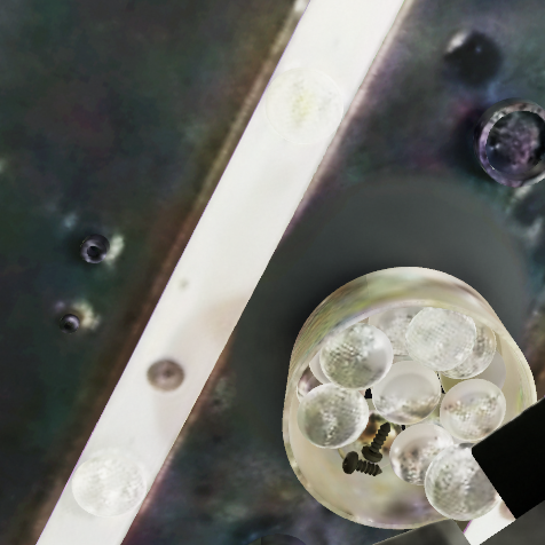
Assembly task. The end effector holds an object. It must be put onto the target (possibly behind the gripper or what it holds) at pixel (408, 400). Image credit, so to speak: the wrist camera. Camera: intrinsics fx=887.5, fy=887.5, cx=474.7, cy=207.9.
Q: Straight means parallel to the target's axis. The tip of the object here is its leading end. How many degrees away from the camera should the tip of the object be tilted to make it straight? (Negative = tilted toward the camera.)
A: -6°

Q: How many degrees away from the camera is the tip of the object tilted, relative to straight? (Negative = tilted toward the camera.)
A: 6°

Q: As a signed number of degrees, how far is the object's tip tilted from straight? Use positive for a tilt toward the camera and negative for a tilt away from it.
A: -6°

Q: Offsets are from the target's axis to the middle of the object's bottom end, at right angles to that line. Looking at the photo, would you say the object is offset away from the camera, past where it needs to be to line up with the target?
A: Yes

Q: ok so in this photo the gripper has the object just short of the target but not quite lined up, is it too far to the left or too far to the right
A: too far to the right

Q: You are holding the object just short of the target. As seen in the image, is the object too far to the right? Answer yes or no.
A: Yes

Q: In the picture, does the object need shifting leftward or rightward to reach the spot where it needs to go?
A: It needs shifting leftward.
